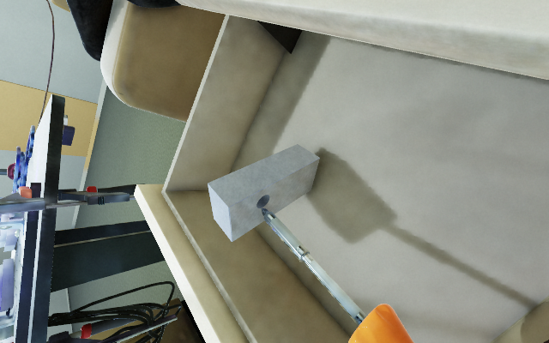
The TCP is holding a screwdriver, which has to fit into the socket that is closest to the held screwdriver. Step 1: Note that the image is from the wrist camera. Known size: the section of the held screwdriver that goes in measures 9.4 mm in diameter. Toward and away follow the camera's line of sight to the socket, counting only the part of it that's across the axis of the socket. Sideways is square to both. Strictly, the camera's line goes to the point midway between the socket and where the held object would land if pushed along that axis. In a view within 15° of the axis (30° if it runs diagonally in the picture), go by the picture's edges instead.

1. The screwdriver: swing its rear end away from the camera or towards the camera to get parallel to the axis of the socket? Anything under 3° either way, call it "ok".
Away
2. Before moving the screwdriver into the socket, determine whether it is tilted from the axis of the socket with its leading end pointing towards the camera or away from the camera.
Away
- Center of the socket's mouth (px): (263, 201)
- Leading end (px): (261, 208)
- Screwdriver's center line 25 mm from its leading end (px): (277, 226)
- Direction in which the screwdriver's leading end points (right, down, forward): [-0.55, -0.43, 0.72]
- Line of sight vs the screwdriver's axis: 48.8°
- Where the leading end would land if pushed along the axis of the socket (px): (259, 206)
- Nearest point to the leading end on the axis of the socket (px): (265, 203)
